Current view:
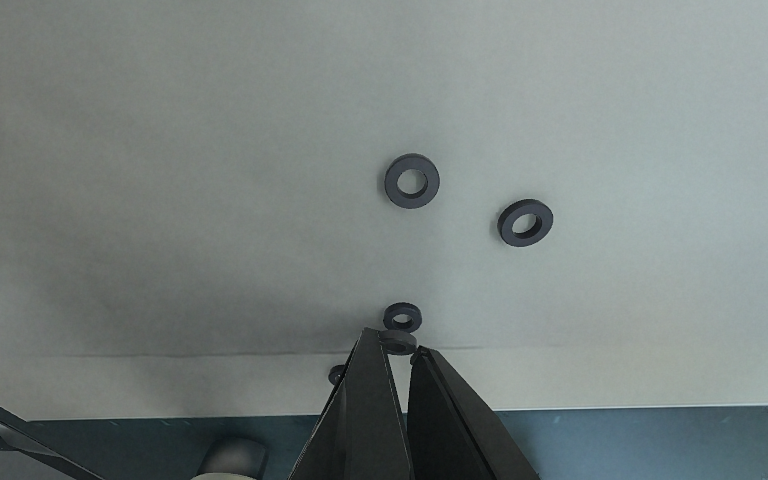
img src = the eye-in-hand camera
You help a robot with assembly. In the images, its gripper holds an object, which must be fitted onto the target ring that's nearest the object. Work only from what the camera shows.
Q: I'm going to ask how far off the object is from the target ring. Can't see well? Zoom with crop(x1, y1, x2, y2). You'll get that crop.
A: crop(340, 280, 440, 380)
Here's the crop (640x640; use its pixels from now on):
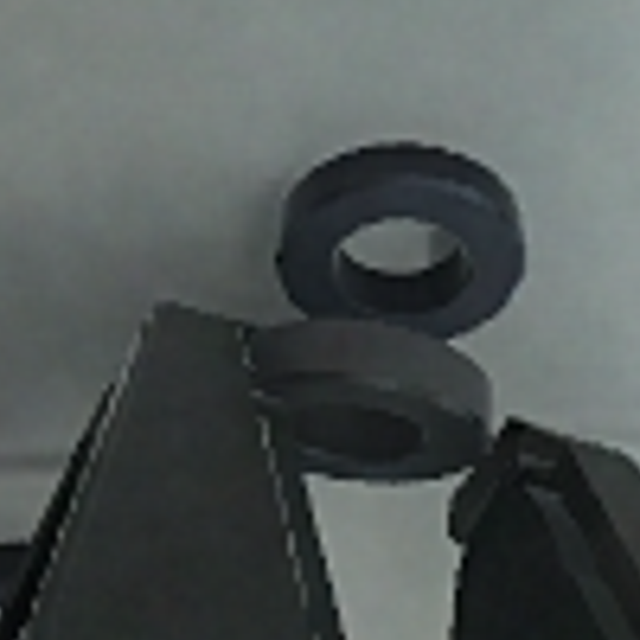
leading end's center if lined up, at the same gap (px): [406, 374]
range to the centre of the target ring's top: 6.6 cm
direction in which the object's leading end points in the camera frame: [0.12, -0.73, 0.67]
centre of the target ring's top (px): [401, 269]
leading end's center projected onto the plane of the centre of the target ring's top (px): [357, 269]
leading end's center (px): [359, 374]
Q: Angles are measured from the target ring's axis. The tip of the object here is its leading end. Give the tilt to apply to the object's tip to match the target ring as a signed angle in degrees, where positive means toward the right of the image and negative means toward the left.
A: -6.5°
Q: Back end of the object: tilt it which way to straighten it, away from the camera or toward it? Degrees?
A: Toward the camera, 14.8°
